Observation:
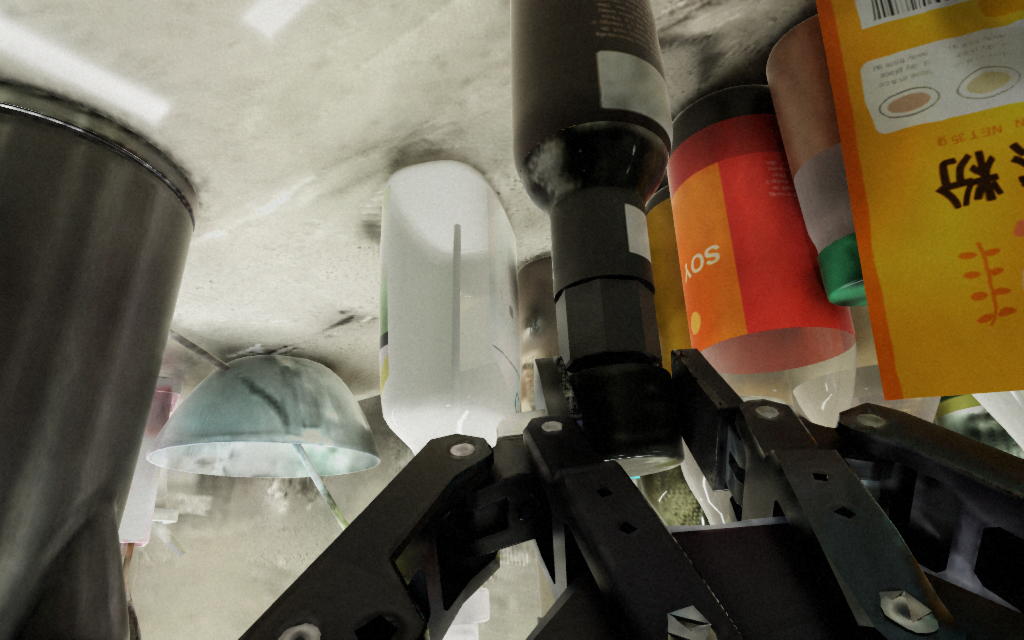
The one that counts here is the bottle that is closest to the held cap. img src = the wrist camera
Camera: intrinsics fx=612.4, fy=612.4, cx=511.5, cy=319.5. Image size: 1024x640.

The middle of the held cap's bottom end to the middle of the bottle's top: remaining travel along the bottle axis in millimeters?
4.0 mm
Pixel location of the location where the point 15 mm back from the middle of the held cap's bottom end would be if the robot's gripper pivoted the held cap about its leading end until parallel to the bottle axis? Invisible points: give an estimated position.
x=617, y=435
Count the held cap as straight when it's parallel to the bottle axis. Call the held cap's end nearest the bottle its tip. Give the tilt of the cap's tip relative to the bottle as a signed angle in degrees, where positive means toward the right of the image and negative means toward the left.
-3°
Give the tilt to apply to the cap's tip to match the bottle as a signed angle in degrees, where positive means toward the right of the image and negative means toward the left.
+3°
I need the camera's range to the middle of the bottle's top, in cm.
17.6 cm
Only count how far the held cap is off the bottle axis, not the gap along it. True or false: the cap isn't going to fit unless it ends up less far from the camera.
True
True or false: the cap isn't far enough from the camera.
False
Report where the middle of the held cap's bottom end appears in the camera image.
x=611, y=382
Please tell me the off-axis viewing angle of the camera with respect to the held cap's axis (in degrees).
73 deg
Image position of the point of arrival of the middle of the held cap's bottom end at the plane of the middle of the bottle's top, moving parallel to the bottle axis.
x=610, y=369
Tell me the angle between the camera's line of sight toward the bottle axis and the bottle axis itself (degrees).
73 deg
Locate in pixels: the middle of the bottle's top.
x=610, y=365
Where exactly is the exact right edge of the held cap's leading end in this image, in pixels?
x=672, y=375
